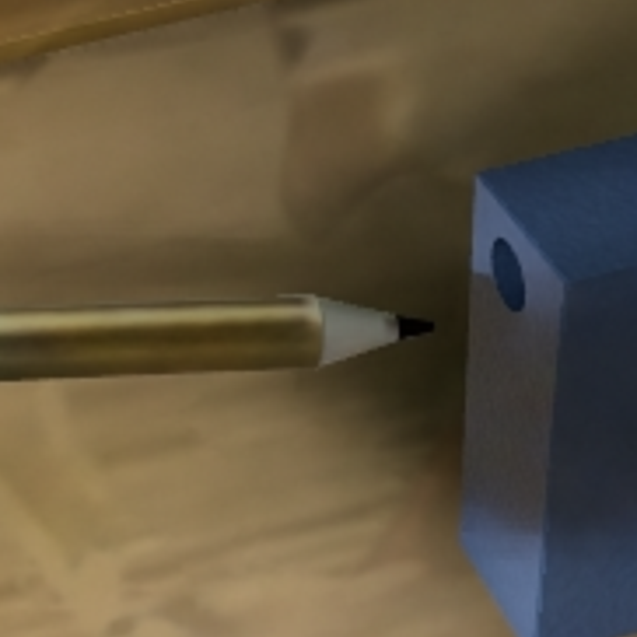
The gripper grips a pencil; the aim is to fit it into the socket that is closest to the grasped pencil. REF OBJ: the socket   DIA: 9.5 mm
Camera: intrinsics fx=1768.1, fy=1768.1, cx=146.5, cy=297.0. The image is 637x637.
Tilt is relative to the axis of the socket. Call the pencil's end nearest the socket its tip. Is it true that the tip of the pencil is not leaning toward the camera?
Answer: No
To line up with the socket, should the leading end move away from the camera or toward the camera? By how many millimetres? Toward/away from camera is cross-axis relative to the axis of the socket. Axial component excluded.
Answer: Away, 4.4 mm
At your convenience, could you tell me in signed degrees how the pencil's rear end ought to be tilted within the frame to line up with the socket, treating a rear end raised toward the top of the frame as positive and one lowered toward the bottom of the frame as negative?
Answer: -11.7°
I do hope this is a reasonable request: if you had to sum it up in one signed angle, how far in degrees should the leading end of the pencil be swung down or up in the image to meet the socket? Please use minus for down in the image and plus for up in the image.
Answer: +11.7°
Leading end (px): (436, 326)
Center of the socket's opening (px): (508, 275)
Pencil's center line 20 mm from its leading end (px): (268, 333)
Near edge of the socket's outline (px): (522, 271)
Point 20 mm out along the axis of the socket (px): (353, 314)
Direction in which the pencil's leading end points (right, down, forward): [0.99, -0.04, 0.11]
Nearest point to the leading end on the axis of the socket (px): (416, 298)
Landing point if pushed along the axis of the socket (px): (529, 302)
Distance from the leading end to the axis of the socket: 5.8 mm
